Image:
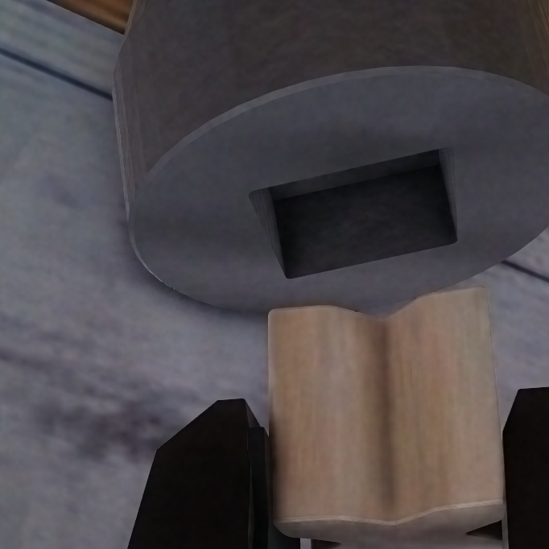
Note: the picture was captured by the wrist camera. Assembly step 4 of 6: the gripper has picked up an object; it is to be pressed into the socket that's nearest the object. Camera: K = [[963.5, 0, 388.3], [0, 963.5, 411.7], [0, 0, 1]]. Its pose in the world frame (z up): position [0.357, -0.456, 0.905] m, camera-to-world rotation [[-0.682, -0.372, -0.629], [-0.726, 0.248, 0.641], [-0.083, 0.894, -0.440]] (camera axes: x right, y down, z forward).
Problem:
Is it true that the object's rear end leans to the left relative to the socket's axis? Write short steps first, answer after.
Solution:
Leading end at (390, 341)
20 mm back along its center line: (399, 501)
If it were straight, that would be at (423, 500)
The difference has a component of 23.6 px to the left
At about 8.74 px/mm, that's 23.6 / 8.74 = 2.7 mm
Its rear end leans asin(2.7 / 20) = 8° that way, so its leading end points to the right
Final answer: yes

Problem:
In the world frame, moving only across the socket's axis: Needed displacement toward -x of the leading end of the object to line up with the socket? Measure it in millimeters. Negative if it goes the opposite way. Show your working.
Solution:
Move to the right ≈ -0.5 mm, along [-0.59, -0.77, -0.25]
Move away from the viewer ≈ 17.7 mm, along [-0.76, 0.63, -0.17]
x: -0.5 × -0.59 + 17.7 × -0.76 = -13.2 mm
Final answer: 13.2

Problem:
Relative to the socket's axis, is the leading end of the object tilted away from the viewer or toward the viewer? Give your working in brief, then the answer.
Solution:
Leading end at (390, 341)
20 mm back along its center line: (399, 501)
If it were straight, that would be at (423, 500)
The difference has a component of 2.0 px toward the viewer
At about 1.81 px/mm, that's 2.0 / 1.81 = 1.1 mm
Its rear end leans asin(1.1 / 20) = 3° that way, so its leading end points away from the viewer
Final answer: away

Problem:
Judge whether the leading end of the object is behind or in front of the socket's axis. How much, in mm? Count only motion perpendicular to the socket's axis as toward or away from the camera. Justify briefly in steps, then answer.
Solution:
Leading end at (390, 341), socket at (361, 219)
Gap along the axis ≈ 26.6 mm
Pushed straight in, it lands at (352, 152)
Its miss has a component of 66.9 px toward the viewer
Scale that way ≈ 3.77 px/mm
Offset = 66.9 / 3.77 = 17.7 mm
Final answer: in front, 17.7 mm

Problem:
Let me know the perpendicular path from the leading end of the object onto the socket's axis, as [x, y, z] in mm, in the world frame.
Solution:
[-13.1, 11.6, -2.8]

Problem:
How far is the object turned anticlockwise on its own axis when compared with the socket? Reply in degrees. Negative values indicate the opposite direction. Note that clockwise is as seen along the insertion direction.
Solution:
3

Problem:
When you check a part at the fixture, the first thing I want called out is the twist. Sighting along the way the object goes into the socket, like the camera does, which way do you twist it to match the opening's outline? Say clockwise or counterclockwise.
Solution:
clockwise

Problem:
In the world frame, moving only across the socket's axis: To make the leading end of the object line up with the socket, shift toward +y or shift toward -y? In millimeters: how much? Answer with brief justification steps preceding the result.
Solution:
Move to the right ≈ -0.5 mm, along [-0.59, -0.77, -0.25]
Move away from the viewer ≈ 17.7 mm, along [-0.76, 0.63, -0.17]
y: -0.5 × -0.77 + 17.7 × 0.63 = 11.5 mm
Final answer: +y, 11.5 mm

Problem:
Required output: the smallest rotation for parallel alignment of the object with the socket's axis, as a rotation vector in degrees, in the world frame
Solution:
[4, -7, 1]

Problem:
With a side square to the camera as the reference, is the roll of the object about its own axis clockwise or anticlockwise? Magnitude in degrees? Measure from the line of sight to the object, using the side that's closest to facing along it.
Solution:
anticlockwise, 7°

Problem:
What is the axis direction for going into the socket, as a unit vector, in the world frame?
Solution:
[0.29, 0.09, -0.95]
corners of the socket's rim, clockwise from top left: (245, 190), (453, 145), (458, 243), (286, 279)
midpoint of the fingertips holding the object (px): (390, 438)
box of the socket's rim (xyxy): [245, 145, 458, 279]
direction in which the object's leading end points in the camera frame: [-0.05, -0.94, 0.34]
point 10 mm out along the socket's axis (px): (374, 280)
